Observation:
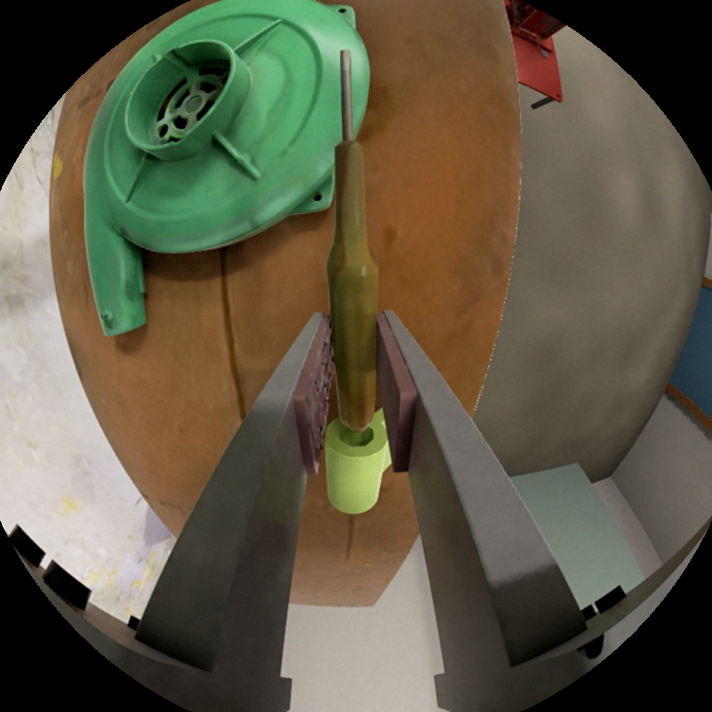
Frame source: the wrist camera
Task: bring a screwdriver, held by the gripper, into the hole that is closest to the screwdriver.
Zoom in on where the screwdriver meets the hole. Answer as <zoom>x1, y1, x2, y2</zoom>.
<zoom>270, 300, 440, 470</zoom>
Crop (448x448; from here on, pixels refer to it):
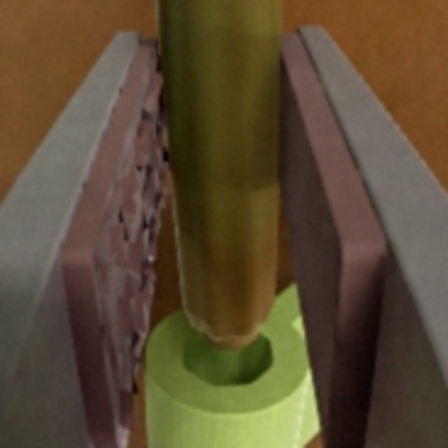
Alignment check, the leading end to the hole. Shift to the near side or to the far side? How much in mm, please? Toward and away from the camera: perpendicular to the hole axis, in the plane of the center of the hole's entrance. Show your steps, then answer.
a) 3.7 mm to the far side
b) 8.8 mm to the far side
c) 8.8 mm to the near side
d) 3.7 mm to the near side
Leading end at (229, 333), hole at (227, 352)
Gap along the axis ≈ 8.1 mm
Pushed straight in, it lands at (227, 367)
Its miss has a component of 14.6 px to the near side
Scale that way ≈ 3.97 px/mm
Offset = 14.6 / 3.97 = 3.7 mm
Answer: a
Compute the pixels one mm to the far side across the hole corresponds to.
3.9
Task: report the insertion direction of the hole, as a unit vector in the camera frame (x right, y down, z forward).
[-0.04, 0.89, 0.46]
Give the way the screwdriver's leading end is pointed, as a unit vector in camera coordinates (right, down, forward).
[0.03, 0.84, 0.54]
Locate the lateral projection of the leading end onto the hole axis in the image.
(229, 318)
